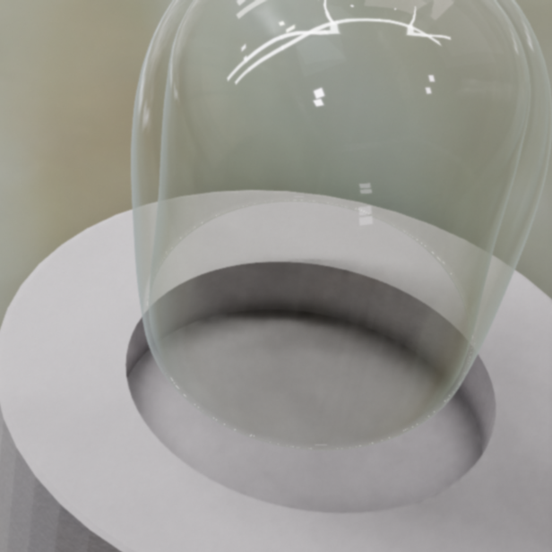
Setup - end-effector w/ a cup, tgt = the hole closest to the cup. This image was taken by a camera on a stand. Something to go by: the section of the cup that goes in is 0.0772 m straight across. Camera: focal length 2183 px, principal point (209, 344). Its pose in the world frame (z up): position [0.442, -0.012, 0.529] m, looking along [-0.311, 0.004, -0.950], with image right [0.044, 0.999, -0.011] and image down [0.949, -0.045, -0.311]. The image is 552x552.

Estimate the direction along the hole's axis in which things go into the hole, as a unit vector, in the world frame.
[0.51, -0.16, -0.85]
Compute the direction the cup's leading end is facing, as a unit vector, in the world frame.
[0.37, -0.10, -0.92]
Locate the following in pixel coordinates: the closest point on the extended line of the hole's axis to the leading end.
(318, 347)
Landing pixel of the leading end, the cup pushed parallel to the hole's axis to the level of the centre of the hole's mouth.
(302, 350)
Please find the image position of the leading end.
(308, 319)
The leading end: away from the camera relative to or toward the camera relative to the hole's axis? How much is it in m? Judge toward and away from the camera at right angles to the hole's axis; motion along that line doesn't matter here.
away, 0.009 m
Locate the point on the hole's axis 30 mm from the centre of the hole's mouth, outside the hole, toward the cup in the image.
(334, 273)
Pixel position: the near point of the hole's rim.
(285, 507)
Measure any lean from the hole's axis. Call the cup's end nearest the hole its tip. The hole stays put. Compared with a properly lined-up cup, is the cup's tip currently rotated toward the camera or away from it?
The tip is rotated 10° away from the camera.
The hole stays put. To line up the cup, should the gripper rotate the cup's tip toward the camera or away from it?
Rotate the tip 10° toward the camera.
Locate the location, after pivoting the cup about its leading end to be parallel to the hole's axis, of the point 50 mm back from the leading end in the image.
(346, 133)
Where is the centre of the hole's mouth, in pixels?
(311, 379)
